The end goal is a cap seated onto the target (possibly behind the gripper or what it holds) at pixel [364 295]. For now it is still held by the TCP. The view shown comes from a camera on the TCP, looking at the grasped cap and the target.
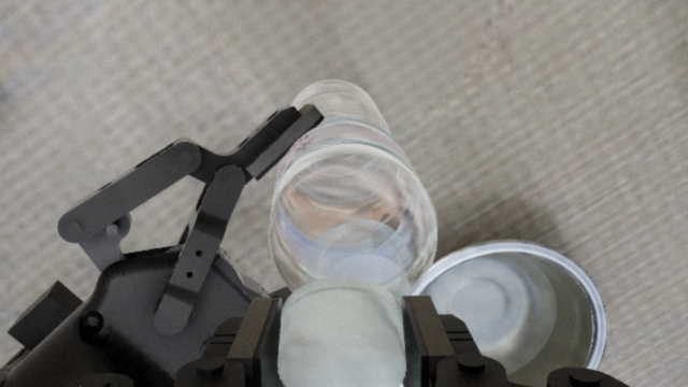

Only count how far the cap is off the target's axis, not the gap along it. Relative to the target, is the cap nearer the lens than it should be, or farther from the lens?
Nearer

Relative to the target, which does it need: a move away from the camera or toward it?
away

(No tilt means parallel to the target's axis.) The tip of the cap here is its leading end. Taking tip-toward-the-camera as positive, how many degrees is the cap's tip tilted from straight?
19 degrees

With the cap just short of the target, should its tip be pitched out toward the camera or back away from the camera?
Back away from the camera

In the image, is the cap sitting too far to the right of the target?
No

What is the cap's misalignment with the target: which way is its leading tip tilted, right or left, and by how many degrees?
Right, 7 degrees
